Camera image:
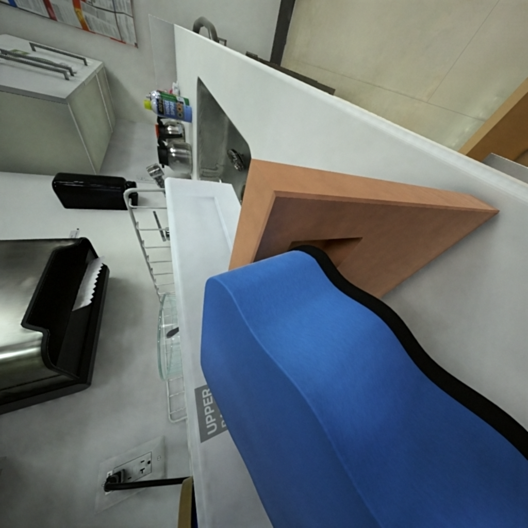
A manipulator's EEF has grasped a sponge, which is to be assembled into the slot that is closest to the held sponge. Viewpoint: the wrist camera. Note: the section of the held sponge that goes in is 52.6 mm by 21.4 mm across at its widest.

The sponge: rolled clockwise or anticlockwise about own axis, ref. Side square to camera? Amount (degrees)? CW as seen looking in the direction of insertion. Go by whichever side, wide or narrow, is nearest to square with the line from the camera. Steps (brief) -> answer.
Across its leading end, its midline runs from (200, 334) to (267, 299)
Square to the camera, that would run from (203, 339) to (268, 292)
So it's rolled about 23° clockwise
So: Clockwise, 23°
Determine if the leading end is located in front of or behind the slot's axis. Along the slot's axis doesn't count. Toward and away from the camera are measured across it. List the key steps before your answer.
Leading end at (237, 314), slot at (292, 294)
Gap along the axis ≈ 6.8 mm
Pushed straight in, it lands at (231, 293)
Its miss has a component of 23.4 px toward the viewer
Scale that way ≈ 1.27 px/mm
Offset = 23.4 / 1.27 = 18.4 mm
So: In front
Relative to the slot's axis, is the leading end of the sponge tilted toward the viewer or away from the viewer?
Toward
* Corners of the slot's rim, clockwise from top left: (291, 240), (363, 237), (292, 319), (245, 331)
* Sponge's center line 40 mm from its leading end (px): (357, 494)
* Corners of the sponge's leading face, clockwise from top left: (202, 270), (293, 242), (251, 332), (199, 364)
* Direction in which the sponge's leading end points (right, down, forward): [-0.59, -0.66, 0.46]
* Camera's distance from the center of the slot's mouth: 7.2 cm
